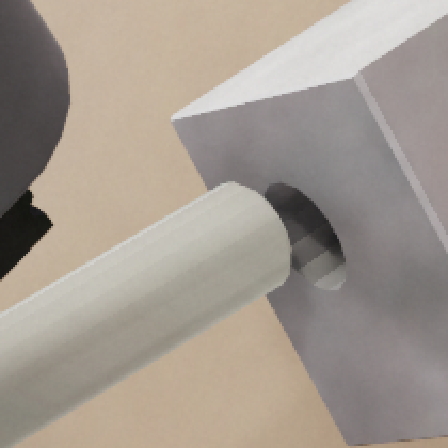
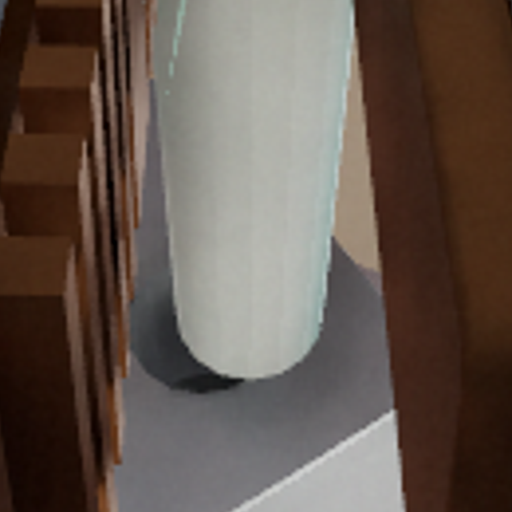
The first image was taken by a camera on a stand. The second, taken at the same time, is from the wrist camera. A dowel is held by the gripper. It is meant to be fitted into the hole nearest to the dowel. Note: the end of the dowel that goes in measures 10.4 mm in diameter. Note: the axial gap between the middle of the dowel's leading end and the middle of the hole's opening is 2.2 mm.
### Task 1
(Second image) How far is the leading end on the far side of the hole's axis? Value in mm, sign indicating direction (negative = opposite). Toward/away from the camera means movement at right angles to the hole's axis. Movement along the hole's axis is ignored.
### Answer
-0.6

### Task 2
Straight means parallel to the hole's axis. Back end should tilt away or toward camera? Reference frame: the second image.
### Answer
away

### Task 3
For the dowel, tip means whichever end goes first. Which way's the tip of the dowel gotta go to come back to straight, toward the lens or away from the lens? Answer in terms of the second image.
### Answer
Toward

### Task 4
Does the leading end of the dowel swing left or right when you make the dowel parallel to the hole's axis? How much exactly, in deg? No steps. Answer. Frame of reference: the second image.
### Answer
0.3 degrees right
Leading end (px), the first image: (260, 229)
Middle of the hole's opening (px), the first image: (304, 236)
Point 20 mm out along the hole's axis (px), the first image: (137, 348)
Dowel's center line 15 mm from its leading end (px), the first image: (133, 304)
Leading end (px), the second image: (249, 317)
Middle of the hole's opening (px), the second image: (202, 325)
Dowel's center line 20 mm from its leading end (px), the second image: (250, 193)
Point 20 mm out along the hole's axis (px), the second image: (193, 190)
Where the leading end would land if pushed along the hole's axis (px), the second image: (249, 330)
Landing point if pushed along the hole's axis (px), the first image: (278, 217)

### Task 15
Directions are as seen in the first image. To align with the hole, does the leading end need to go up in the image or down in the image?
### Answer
Down

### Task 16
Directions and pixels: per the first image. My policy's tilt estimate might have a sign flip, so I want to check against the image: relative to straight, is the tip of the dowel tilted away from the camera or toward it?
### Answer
The tip is tilted away from the camera.

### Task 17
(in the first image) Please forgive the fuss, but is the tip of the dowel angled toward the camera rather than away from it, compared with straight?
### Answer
No
